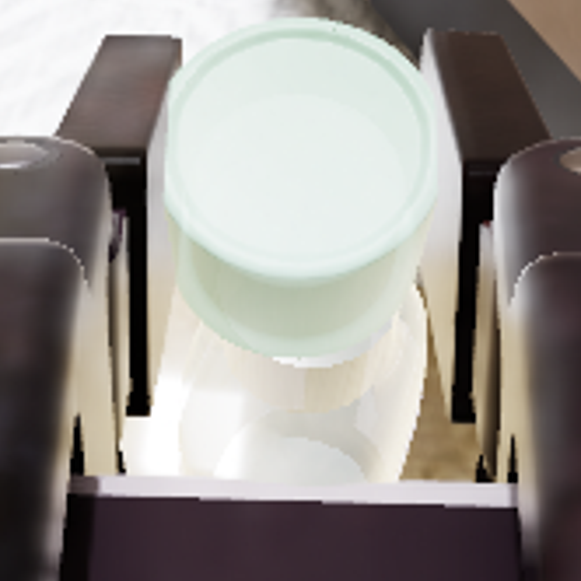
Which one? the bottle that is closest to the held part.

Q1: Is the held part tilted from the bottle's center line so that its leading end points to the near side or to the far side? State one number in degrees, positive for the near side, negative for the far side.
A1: -4

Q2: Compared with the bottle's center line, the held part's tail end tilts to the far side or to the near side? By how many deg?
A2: Near side, 4 degrees

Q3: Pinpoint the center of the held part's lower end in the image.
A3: (293, 241)

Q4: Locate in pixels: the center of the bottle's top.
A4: (310, 281)

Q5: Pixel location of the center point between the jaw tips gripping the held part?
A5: (298, 143)

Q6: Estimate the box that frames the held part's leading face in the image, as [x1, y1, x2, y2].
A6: [167, 131, 419, 361]

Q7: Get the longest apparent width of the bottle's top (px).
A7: 188 px

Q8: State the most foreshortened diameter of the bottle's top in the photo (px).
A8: 167 px

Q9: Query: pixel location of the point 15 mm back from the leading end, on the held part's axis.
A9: (296, 170)

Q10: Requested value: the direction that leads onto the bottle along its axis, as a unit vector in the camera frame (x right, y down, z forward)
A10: [0.04, 0.45, 0.89]

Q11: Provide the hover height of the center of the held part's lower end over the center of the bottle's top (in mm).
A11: 8.0 mm

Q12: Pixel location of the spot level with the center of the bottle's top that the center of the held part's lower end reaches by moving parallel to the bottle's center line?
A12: (291, 278)

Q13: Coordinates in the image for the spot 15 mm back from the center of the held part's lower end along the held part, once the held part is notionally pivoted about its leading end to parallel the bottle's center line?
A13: (297, 161)

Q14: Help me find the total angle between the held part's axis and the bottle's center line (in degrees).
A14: 4 degrees
